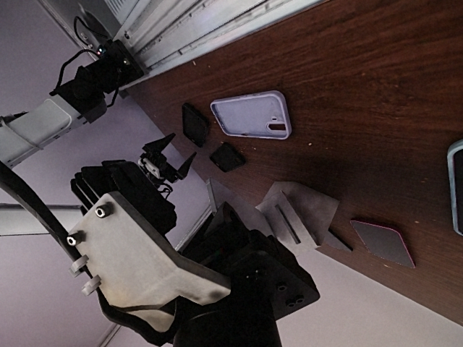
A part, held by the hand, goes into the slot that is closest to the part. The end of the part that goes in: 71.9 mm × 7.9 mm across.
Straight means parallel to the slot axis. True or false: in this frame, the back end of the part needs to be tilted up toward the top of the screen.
False
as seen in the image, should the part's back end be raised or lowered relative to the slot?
it should be lowered.
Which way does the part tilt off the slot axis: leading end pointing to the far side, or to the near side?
Near side
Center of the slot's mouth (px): (271, 231)
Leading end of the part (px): (268, 229)
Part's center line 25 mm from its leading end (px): (261, 225)
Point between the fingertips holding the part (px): (222, 209)
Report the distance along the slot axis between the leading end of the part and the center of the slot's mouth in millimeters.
Hard to tell from this far: probably 0 to 24 mm. A closer look would help.
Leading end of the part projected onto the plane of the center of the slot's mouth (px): (270, 229)
